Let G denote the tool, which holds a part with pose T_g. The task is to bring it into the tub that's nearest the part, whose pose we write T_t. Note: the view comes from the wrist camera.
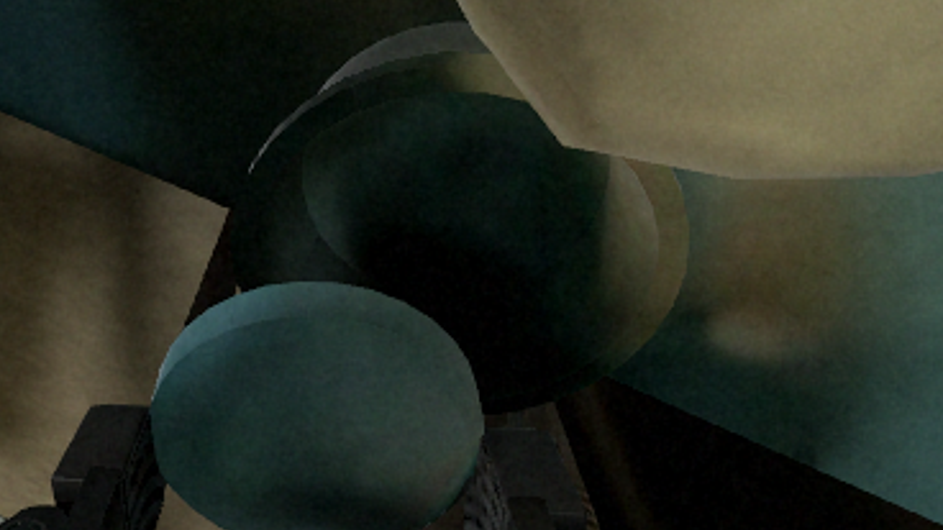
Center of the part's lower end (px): [313, 401]
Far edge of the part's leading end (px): [307, 500]
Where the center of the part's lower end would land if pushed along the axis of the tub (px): [343, 260]
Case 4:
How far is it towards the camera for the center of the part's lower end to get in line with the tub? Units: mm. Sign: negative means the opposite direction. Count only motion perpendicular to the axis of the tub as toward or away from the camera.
0
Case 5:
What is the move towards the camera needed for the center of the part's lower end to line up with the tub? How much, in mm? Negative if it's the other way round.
0
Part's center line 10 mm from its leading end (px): [311, 454]
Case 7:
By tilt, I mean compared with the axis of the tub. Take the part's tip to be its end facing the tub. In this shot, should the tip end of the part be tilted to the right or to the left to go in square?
It should be tilted to the right.
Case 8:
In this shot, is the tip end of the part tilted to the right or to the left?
It's tilted to the left.
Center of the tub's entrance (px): [440, 271]
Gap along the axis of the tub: 33 mm
